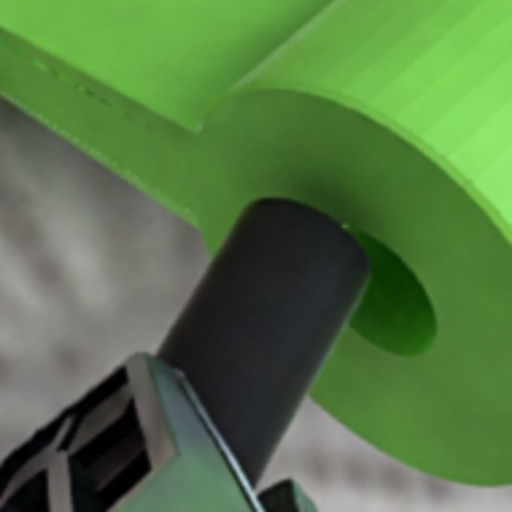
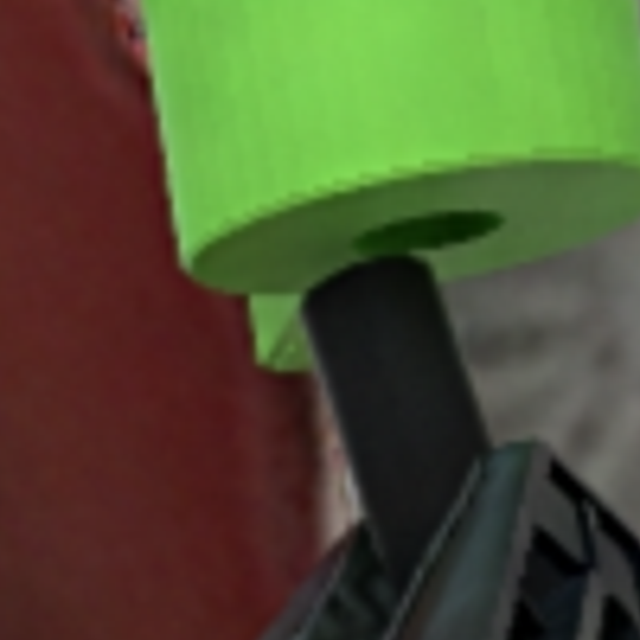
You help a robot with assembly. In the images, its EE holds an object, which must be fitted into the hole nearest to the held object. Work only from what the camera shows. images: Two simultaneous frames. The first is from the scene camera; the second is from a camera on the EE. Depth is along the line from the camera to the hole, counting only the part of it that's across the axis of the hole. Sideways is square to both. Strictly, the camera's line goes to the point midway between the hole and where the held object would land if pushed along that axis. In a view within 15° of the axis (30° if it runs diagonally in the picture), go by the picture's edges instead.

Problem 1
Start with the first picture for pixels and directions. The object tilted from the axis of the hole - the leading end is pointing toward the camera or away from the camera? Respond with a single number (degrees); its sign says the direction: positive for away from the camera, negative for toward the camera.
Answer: 3

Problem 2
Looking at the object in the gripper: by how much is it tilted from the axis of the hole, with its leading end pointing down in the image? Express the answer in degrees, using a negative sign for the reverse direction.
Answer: -15

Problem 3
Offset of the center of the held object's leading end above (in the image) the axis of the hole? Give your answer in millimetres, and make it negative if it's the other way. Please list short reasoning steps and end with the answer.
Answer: Leading end at (303, 248), hole at (373, 291)
Gap along the axis ≈ 2.8 mm
Pushed straight in, it lands at (328, 226)
Its miss has a component of 78.4 px up in the image
Scale that way ≈ 14.4 px/mm
Offset = 78.4 / 14.4 = 5.4 mm
Final answer: 5.4

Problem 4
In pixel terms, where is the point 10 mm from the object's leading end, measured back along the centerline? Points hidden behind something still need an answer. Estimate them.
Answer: (242, 355)

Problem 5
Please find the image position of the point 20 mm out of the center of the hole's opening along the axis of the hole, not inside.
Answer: (187, 463)

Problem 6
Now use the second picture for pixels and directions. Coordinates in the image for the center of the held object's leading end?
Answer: (366, 291)

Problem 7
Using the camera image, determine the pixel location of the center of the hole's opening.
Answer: (427, 233)

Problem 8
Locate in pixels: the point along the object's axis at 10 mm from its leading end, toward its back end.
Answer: (407, 415)

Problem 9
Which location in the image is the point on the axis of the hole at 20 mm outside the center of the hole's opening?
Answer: (474, 512)

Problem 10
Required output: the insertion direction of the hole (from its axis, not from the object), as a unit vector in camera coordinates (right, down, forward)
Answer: [-0.16, -0.98, 0.13]

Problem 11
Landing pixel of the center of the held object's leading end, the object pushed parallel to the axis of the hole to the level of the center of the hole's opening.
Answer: (359, 253)

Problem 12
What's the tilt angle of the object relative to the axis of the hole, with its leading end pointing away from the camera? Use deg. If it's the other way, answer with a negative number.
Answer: 13

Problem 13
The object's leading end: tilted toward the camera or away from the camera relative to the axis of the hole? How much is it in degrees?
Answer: away, 13 deg
